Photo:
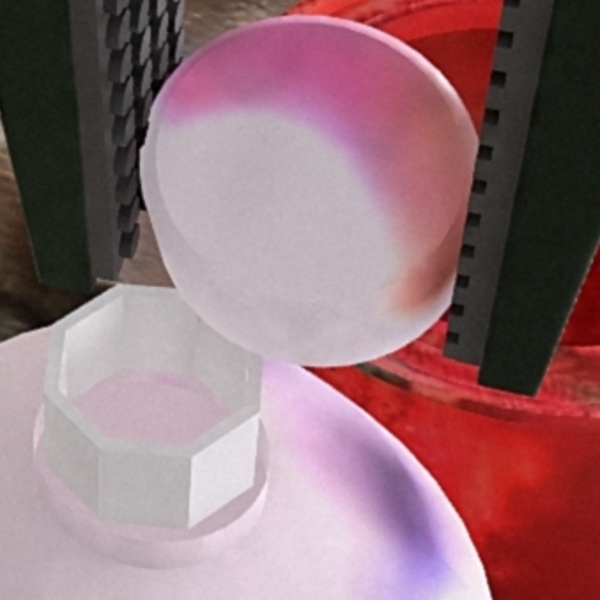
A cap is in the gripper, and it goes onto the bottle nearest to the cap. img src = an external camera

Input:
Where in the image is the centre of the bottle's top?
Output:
(153, 367)

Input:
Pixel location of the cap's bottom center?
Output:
(311, 217)

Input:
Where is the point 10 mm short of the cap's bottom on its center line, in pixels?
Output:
(307, 182)

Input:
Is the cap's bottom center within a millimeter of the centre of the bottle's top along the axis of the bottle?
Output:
no

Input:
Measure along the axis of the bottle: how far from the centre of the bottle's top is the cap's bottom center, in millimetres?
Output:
26.7 mm

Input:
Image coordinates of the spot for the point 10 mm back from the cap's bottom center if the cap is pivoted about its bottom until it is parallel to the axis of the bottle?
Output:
(319, 136)

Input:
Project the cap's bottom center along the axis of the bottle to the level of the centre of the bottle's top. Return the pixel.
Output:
(290, 402)

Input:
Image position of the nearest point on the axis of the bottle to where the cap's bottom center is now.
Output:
(159, 182)

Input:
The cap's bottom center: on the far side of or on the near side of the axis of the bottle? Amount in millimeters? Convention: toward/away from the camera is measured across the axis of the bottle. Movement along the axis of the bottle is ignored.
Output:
2.8 mm to the near side

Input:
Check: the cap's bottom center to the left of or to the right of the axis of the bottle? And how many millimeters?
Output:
13.4 mm right

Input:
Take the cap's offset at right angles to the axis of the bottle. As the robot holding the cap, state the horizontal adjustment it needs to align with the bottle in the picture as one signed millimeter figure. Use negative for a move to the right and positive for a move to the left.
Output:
+13.4 mm

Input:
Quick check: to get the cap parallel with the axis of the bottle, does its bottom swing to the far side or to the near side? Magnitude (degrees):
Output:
26 deg to the near side

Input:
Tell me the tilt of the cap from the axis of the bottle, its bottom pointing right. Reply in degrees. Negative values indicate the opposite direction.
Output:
5

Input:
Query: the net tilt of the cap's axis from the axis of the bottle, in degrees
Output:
27
